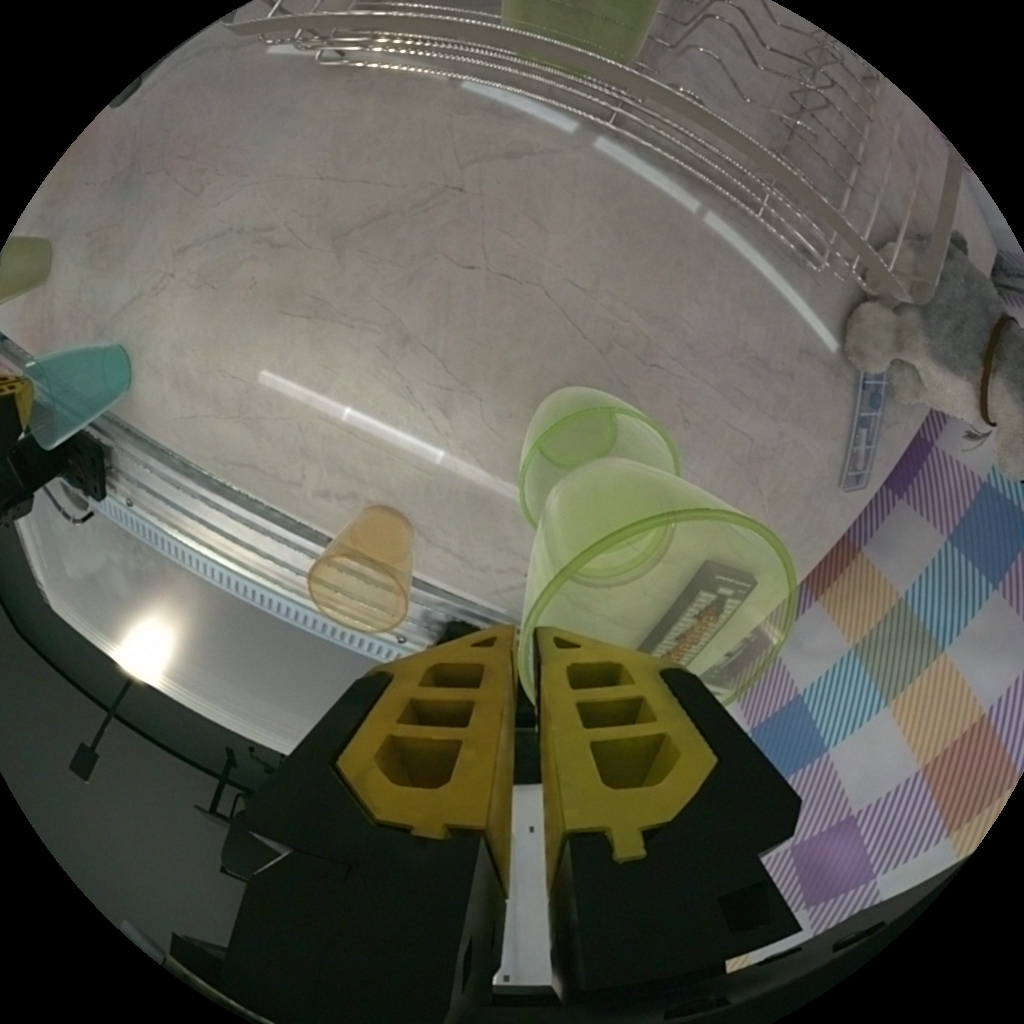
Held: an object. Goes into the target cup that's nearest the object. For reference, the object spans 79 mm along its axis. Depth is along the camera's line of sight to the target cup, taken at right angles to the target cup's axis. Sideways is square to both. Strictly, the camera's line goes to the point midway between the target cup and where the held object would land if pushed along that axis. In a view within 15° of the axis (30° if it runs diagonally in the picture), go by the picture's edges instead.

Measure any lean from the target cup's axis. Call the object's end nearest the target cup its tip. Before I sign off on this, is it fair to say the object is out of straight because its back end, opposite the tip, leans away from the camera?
No
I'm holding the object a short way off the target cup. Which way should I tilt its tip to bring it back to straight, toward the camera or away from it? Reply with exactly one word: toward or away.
toward
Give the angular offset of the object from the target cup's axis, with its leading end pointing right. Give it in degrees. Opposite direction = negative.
-3.0
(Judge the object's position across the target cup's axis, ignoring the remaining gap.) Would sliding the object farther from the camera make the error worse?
No
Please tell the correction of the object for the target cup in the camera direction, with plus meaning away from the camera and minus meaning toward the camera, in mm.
+8 mm
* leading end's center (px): (606, 519)
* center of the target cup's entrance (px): (602, 488)
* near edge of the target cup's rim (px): (573, 420)
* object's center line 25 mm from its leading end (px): (620, 548)
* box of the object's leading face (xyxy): [541, 456, 667, 575]
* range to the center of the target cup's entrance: 19.8 cm
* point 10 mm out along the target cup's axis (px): (607, 498)
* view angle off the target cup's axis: 31.0°
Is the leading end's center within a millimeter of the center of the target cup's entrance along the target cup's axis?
no
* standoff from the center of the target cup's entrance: 37 mm
